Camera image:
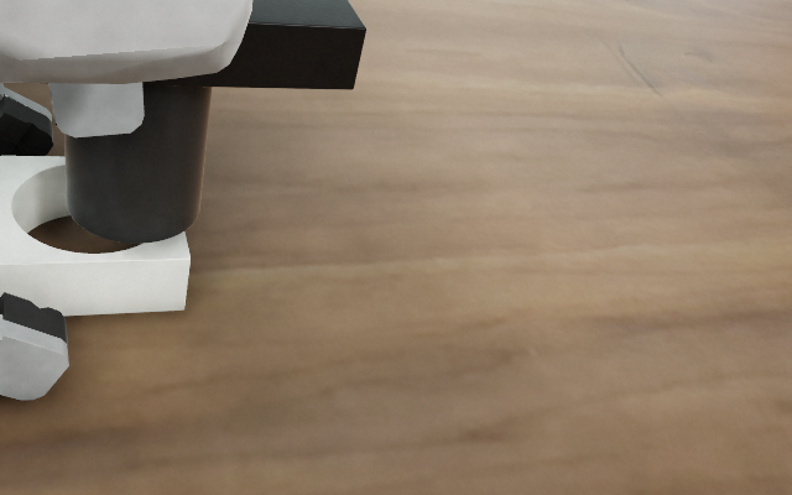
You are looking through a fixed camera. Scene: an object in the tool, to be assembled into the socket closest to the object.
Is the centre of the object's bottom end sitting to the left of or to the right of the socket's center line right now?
Right

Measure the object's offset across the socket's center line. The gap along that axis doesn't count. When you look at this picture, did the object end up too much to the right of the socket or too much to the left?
right

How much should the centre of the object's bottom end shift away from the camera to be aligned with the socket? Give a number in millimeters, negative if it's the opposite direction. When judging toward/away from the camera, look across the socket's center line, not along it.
-0.3

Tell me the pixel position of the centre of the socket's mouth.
[92, 205]

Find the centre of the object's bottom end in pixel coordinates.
[134, 203]

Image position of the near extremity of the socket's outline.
[88, 253]

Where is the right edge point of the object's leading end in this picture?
[200, 206]

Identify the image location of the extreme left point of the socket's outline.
[11, 200]

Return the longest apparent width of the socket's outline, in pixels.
157

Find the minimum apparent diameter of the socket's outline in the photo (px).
89

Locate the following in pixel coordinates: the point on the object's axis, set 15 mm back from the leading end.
[136, 159]

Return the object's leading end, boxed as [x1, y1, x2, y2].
[66, 165, 200, 244]

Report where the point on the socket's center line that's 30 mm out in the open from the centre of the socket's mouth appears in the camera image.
[95, 112]

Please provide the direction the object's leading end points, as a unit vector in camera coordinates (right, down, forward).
[-0.22, 0.76, 0.61]

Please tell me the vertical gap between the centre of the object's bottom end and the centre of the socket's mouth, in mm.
1.4

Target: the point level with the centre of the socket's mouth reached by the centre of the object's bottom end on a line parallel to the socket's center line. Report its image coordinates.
[134, 207]

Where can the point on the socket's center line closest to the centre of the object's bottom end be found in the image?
[92, 201]

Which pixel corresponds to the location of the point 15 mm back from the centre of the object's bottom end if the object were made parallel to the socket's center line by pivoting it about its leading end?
[137, 158]
